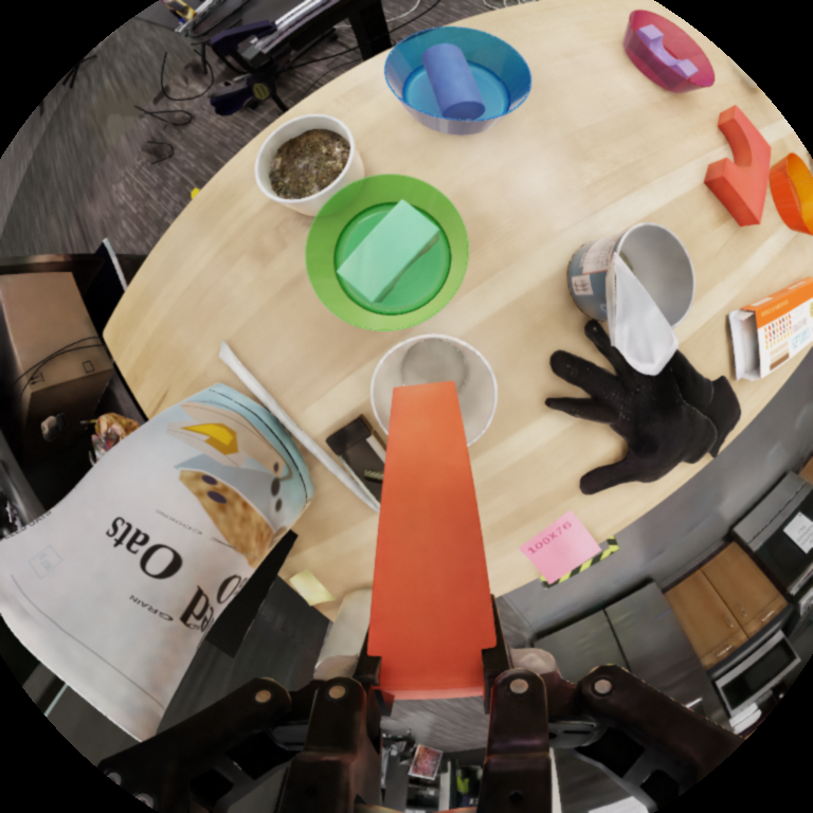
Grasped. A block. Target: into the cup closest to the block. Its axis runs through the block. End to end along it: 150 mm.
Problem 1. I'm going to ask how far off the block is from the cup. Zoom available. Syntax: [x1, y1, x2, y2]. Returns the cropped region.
[250, 300, 600, 650]
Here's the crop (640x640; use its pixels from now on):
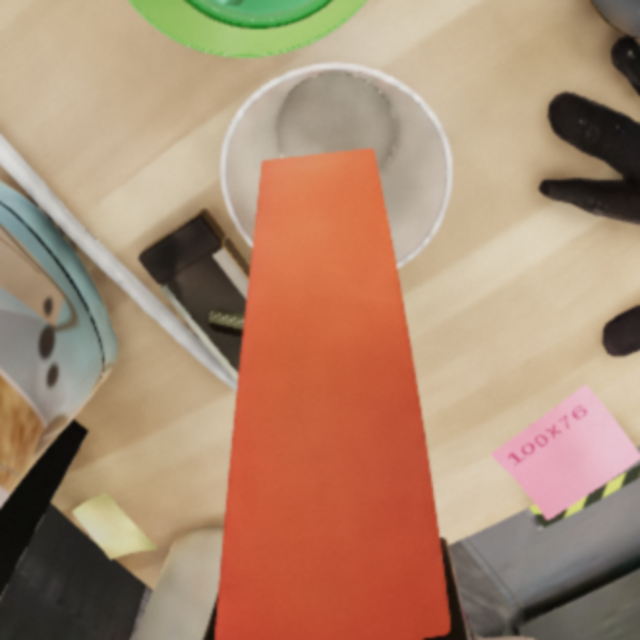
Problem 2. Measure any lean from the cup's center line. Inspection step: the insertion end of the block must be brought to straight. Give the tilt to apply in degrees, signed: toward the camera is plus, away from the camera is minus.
-17°
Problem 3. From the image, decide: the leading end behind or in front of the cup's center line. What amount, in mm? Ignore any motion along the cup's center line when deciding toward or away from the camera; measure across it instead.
6 mm behind
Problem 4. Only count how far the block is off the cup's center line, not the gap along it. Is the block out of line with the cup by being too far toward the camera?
No
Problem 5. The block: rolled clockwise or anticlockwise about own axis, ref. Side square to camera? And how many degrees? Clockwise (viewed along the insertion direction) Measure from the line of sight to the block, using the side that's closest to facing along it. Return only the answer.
4° anticlockwise
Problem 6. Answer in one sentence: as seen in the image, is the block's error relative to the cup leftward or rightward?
Its error is leftward.
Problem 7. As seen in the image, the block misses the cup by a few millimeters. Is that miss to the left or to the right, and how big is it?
To the left, 4 mm
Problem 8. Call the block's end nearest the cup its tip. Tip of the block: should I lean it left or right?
Right.
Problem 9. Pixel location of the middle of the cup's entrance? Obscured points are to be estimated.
x=335, y=180
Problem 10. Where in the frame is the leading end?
x=323, y=201
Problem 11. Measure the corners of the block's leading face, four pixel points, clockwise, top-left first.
x=261, y=159, x=373, y=146, x=380, y=239, x=279, y=250
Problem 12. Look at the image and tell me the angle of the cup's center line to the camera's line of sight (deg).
16
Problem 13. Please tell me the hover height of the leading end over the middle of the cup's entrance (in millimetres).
6
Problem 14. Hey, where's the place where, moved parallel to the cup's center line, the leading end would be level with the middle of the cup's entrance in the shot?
x=324, y=196
